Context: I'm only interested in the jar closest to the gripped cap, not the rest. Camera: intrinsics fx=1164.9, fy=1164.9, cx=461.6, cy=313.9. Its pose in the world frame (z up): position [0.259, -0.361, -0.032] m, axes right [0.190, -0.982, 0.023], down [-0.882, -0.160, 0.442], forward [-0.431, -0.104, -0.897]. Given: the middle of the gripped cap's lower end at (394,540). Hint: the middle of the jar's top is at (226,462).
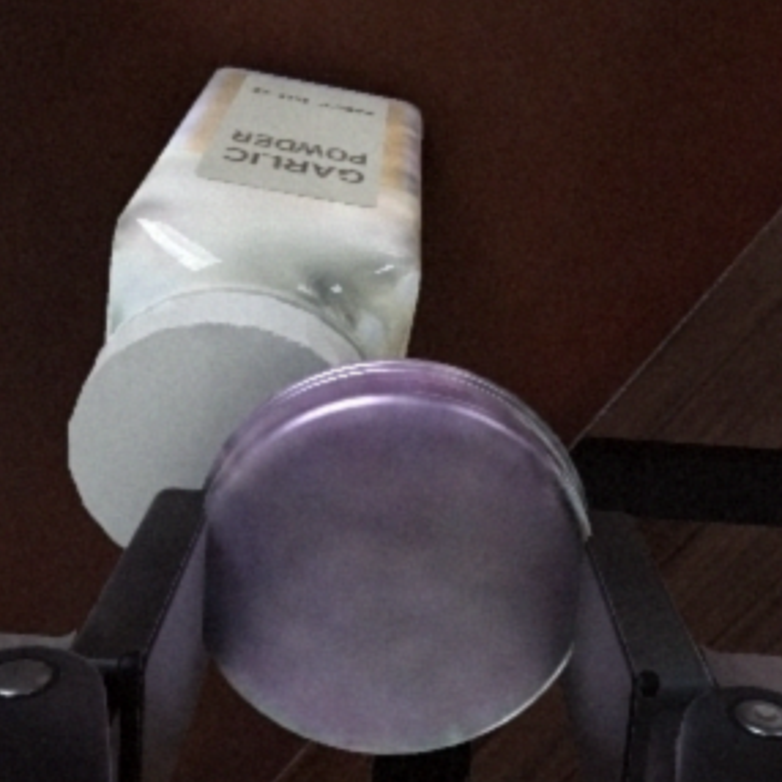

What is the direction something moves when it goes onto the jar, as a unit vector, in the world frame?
[0.00, 0.00, -1.00]
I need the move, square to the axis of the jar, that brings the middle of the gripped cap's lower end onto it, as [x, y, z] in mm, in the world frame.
[-2.1, 21.0, 0.0]
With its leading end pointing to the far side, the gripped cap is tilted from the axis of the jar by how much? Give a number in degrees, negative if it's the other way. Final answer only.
11
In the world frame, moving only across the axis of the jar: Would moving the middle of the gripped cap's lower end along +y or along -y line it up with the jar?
+y
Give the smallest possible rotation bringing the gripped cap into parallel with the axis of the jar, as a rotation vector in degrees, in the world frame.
[0, -11, 0]
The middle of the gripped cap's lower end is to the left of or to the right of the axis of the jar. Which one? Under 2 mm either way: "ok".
Right
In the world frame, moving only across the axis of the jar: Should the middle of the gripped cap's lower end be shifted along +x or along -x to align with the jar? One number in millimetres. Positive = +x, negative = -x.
-2
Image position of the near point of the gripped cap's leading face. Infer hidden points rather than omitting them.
(428,355)
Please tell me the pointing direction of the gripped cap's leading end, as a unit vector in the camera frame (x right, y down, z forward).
[-0.05, -0.26, 0.96]
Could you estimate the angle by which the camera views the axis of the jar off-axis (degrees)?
35°
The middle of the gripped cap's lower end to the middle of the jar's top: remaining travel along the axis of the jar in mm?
14 mm
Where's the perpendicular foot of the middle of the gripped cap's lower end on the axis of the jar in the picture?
(207,528)
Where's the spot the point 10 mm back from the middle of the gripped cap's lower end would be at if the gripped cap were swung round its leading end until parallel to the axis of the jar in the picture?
(391,598)
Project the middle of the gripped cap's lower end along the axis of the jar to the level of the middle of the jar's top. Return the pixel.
(397,473)
